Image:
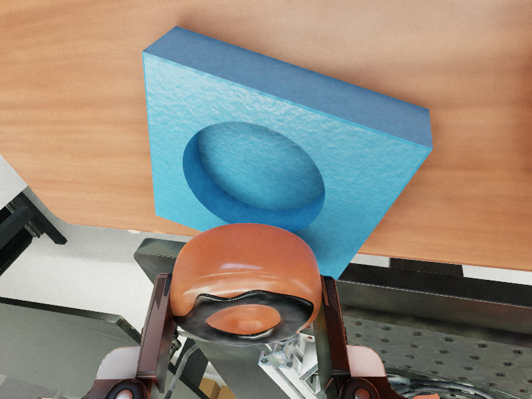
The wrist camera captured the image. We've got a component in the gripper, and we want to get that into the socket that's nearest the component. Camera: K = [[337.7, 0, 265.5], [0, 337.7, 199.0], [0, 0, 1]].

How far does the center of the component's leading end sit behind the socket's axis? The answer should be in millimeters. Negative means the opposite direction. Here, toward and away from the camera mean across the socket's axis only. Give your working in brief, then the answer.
Leading end at (247, 264), socket at (251, 186)
Gap along the axis ≈ 19.8 mm
Pushed straight in, it lands at (260, 229)
Its miss has a component of 36.9 px away from the viewer
Scale that way ≈ 1.45 px/mm
Offset = 36.9 / 1.45 = 25.4 mm
Answer: 25.4
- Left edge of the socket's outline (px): (182, 157)
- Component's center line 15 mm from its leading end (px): (246, 295)
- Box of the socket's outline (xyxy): [182, 121, 324, 234]
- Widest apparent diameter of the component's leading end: 136 px
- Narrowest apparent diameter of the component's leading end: 76 px
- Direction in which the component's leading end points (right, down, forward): [-0.03, -0.72, 0.70]
